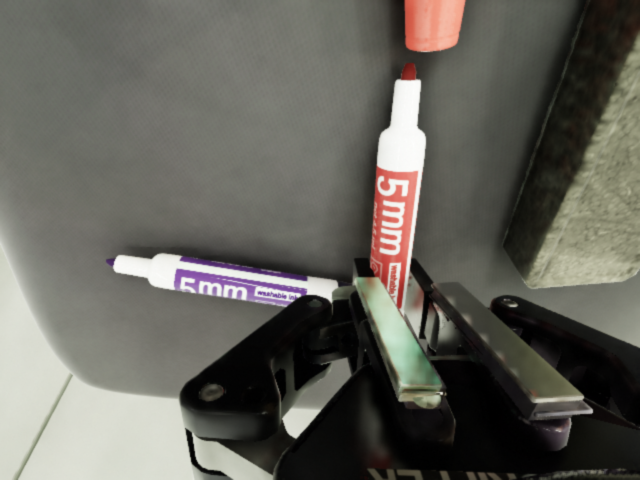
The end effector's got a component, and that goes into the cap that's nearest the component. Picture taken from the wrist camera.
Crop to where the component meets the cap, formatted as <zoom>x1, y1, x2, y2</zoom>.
<zoom>310, 20, 460, 170</zoom>
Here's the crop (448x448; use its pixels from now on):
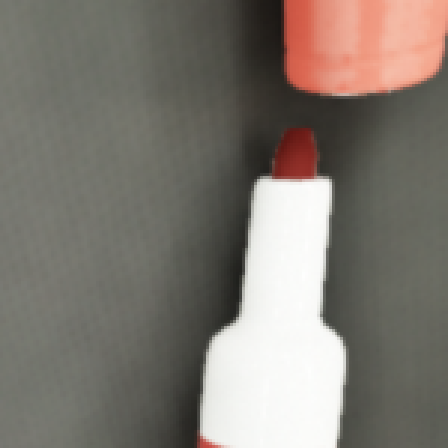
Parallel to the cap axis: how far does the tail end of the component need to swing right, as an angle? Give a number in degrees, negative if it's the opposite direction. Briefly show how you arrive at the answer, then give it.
Leading end at (297, 129)
30 mm back along its center line: (272, 394)
If it were straight, that would be at (286, 373)
The difference has a component of 12.1 px left
At about 7.92 px/mm, that's 12.1 / 7.92 = 1.5 mm
Its tail end leans asin(1.5 / 30) = 3° that way, so its leading end points right
Final answer: 3
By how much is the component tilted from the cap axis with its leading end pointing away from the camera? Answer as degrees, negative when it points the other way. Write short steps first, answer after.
Leading end at (297, 129)
30 mm back along its center line: (272, 394)
If it were straight, that would be at (286, 373)
The difference has a component of 27.7 px toward the camera
At about 3.75 px/mm, that's 27.7 / 3.75 = 7.4 mm
Its tail end leans asin(7.4 / 30) = 14° that way, so its leading end points away from the camera
Final answer: 14
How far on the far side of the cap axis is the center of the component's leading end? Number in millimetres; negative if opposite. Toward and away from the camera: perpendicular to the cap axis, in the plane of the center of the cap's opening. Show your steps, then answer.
Leading end at (297, 129), cap at (361, 73)
Gap along the axis ≈ 6.3 mm
Pushed straight in, it lands at (300, 67)
Its miss has a component of 10.7 px away from the camera
Scale that way ≈ 2.53 px/mm
Offset = 10.7 / 2.53 = 4.2 mm
Final answer: 4.2
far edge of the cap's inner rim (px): (361, 56)
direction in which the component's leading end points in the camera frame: [-0.01, -0.88, -0.48]
